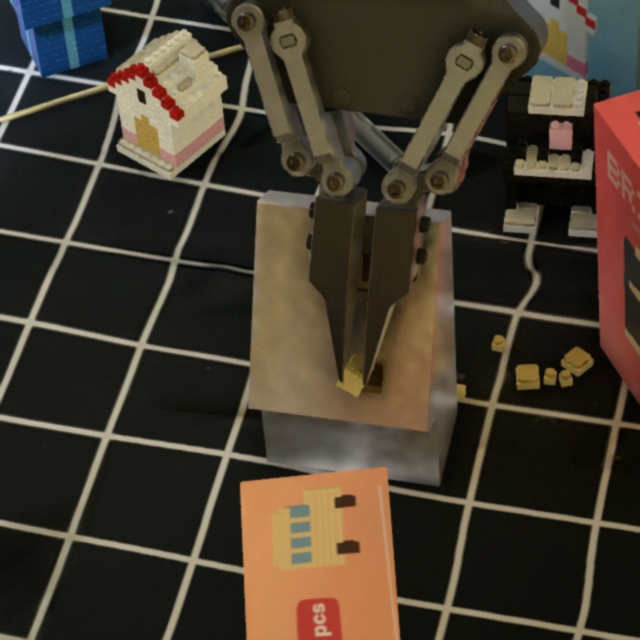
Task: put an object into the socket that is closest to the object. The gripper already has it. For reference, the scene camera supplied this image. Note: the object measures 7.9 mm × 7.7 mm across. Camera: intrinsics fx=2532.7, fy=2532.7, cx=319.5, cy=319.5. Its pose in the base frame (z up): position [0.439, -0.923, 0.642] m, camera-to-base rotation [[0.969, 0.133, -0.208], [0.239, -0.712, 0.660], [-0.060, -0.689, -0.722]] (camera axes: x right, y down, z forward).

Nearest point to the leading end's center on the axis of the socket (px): (366, 378)
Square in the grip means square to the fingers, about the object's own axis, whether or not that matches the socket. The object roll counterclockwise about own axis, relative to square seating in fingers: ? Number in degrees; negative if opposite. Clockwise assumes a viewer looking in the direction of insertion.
-22
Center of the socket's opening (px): (367, 377)
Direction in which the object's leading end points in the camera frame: [0.24, -0.37, 0.90]
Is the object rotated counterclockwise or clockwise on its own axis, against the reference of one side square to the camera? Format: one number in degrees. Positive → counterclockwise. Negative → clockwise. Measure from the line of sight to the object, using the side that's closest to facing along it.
1
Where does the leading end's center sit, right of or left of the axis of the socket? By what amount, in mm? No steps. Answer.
1.8 mm left
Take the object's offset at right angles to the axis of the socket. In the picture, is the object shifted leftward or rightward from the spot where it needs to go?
It's shifted leftward.
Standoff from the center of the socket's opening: 1.5 mm
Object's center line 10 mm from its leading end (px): (353, 379)
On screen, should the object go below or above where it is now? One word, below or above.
below
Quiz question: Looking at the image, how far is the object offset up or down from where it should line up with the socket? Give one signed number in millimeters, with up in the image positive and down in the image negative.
+3.7 mm
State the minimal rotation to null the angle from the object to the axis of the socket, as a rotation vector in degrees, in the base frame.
[-5, 0, 0]
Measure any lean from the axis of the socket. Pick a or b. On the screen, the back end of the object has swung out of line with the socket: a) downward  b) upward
a
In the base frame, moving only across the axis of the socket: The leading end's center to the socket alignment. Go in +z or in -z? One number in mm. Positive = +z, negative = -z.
-3.1
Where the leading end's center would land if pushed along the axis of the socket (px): (361, 365)
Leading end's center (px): (360, 366)
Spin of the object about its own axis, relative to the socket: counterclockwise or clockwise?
Clockwise
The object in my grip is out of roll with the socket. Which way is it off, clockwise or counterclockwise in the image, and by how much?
Clockwise, by 24°.
